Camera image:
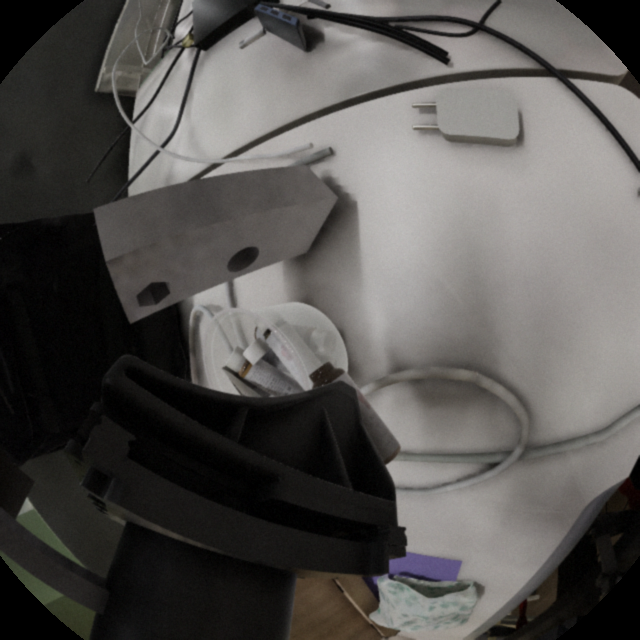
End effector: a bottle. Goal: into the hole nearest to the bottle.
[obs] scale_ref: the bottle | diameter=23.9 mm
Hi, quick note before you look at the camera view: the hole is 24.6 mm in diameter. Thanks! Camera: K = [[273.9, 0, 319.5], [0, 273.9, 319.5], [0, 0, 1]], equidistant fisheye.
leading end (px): (319, 368)
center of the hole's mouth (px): (243, 259)
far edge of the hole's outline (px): (248, 266)
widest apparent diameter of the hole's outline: 37 px
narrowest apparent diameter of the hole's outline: 18 px
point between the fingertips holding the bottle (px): (331, 396)
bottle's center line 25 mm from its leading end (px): (343, 401)
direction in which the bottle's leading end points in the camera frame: [-0.59, -0.79, 0.20]
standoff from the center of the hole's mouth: 87.2 mm
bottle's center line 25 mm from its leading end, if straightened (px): (343, 401)
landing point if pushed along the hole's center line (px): (244, 261)
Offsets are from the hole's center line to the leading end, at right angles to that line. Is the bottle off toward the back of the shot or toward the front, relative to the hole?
Toward the back
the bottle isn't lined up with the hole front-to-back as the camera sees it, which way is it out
back, away from the camera
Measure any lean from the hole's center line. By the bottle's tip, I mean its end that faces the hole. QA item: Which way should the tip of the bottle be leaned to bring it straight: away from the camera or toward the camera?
The tip should be leaned 2° toward the camera.
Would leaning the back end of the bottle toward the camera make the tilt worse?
Yes
